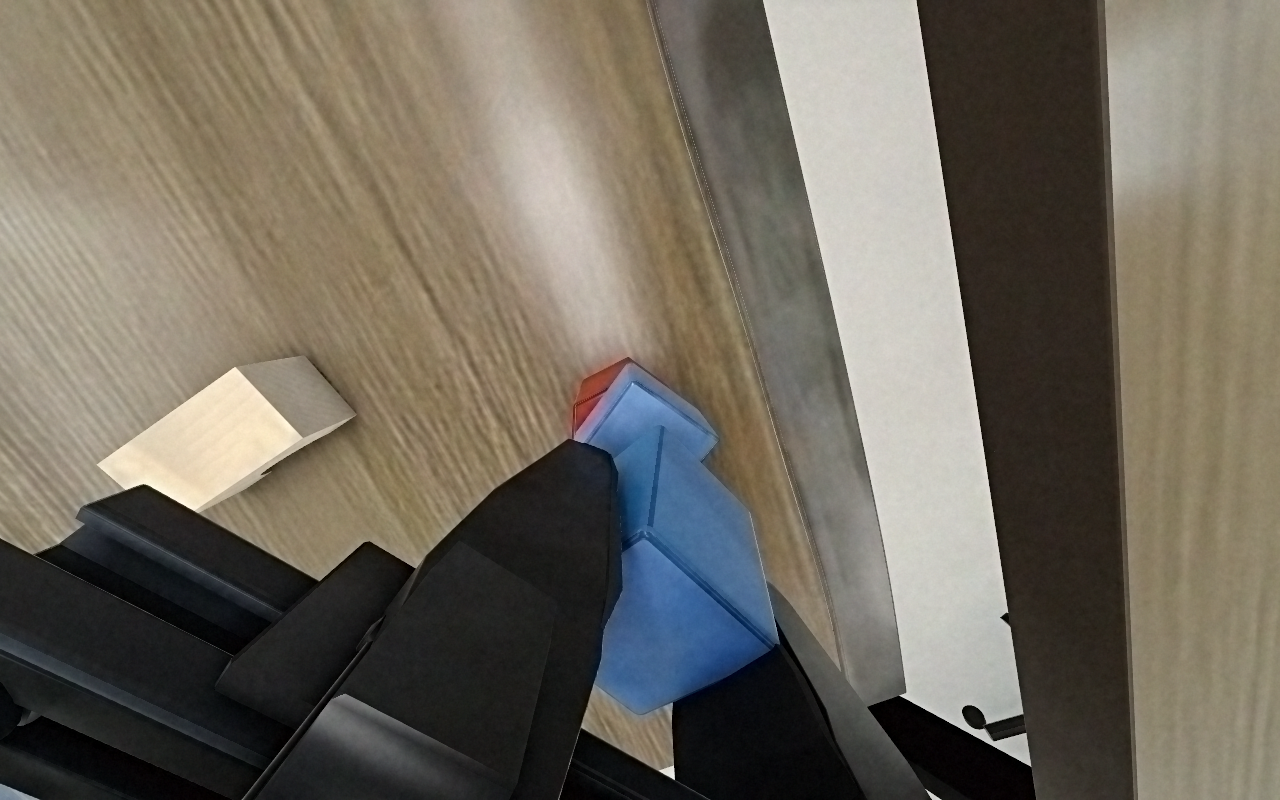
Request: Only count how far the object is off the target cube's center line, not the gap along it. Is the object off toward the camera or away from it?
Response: away

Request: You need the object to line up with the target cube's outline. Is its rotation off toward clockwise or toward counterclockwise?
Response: It's off toward clockwise.

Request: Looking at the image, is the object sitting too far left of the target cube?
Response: No

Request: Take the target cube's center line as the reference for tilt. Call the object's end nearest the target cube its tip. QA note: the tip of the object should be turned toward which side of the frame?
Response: Left

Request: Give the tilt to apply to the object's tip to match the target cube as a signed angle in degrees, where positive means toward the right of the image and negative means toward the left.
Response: -12°

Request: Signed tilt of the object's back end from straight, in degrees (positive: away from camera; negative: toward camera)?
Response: +7°

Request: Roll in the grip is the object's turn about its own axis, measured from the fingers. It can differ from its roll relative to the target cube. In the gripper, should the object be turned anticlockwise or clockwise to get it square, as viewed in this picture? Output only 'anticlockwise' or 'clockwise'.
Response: anticlockwise

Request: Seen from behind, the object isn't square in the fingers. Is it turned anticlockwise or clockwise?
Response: clockwise

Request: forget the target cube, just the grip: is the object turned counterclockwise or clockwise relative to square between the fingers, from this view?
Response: clockwise
